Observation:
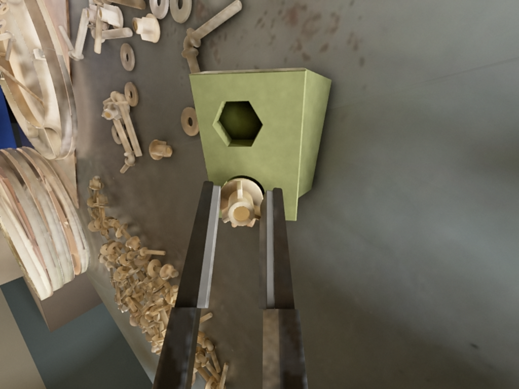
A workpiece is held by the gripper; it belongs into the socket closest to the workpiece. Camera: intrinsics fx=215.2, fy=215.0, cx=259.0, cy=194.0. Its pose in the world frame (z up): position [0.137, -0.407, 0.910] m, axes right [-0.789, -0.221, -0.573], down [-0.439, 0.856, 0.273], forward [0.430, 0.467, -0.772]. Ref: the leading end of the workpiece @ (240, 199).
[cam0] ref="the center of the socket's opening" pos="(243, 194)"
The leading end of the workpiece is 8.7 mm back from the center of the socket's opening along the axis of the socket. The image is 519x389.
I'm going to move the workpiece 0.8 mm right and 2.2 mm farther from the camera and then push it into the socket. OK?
No. Swing the workpiece's back end 8 degrees left and 15 degrees farther from the camera, pivoting on its leading end. Then make that move, and push it straight in.
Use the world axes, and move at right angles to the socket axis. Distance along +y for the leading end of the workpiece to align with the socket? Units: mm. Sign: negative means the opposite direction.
+2.3
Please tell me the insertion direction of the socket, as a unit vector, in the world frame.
[0.51, -0.09, -0.86]
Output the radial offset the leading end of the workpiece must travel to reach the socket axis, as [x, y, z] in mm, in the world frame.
[-0.4, 2.3, -0.5]
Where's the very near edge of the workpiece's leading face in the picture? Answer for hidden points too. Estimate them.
(246, 178)
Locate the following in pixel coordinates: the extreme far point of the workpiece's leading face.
(235, 218)
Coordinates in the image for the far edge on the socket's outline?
(238, 210)
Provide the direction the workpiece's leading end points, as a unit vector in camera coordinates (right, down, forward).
[-0.10, -0.35, 0.93]
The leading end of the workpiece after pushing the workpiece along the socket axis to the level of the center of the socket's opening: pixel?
(243, 191)
